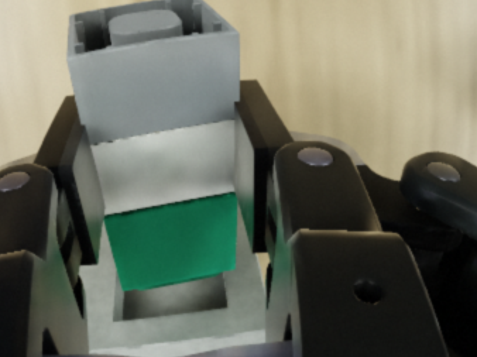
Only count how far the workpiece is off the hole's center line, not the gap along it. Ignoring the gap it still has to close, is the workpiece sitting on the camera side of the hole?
Yes

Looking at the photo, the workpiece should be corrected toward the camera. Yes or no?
No

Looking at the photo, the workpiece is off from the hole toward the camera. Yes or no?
Yes

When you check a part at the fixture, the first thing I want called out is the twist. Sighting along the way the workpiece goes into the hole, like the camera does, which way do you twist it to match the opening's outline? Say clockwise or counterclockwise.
clockwise

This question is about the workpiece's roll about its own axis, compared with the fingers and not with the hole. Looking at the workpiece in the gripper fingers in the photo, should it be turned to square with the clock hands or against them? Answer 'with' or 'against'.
with

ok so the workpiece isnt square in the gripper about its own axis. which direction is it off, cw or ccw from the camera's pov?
ccw

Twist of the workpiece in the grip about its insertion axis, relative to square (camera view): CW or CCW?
CCW

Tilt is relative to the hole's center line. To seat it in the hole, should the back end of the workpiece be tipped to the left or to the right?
left

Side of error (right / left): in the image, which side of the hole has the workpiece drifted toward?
Right

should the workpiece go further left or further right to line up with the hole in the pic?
further left
